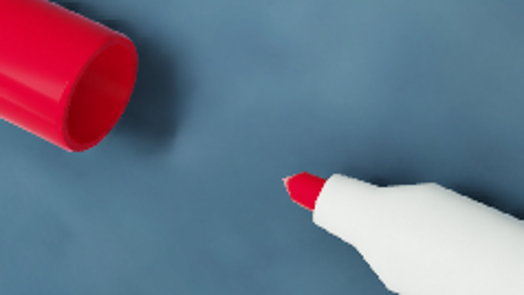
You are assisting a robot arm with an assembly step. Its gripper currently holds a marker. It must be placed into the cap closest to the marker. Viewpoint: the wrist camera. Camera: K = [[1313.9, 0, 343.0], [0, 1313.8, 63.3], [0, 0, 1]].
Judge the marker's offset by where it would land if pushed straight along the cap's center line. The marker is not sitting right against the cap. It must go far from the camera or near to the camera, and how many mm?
Near to the camera, by 2.0 mm.

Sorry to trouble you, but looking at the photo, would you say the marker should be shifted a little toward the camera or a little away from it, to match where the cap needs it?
toward
